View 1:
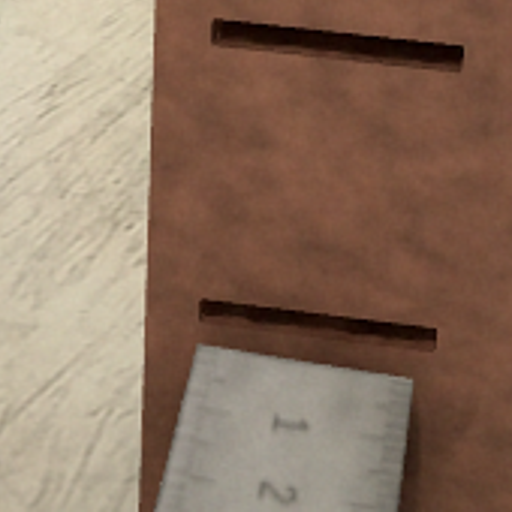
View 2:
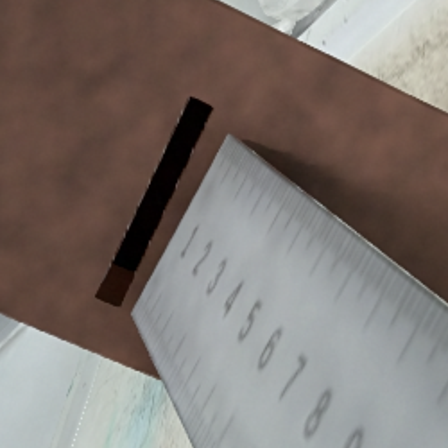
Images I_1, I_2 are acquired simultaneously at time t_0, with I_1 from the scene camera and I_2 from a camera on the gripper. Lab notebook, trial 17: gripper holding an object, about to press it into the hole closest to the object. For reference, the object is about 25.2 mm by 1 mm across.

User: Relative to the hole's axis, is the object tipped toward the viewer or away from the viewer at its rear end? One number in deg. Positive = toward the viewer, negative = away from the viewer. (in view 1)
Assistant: -9.8
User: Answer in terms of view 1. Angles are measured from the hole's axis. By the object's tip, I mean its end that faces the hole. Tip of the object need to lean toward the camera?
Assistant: No
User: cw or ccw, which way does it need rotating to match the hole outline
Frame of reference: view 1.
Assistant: ccw
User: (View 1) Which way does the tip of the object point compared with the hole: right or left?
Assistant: Left
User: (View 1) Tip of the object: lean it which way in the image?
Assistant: Right
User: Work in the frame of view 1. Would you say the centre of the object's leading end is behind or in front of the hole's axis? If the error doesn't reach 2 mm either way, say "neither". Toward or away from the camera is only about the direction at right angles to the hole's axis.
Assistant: behind
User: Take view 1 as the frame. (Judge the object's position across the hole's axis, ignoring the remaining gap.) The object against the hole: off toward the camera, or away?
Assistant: away
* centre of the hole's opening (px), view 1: [317, 325]
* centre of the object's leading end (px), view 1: [304, 364]
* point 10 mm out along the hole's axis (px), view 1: [305, 374]
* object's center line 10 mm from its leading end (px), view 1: [292, 427]
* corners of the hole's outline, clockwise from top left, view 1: [200, 298], [437, 328], [435, 353], [198, 322]
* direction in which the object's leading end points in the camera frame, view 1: [0.14, -0.51, 0.85]
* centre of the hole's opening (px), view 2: [154, 202]
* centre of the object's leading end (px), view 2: [182, 225]
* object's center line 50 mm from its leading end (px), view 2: [255, 321]
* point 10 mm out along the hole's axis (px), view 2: [149, 211]
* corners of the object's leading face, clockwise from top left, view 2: [227, 134], [235, 138], [138, 316], [130, 313]
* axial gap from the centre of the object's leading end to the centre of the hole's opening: 1.7 mm
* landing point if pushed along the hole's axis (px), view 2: [183, 223]
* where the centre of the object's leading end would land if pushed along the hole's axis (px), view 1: [306, 355]
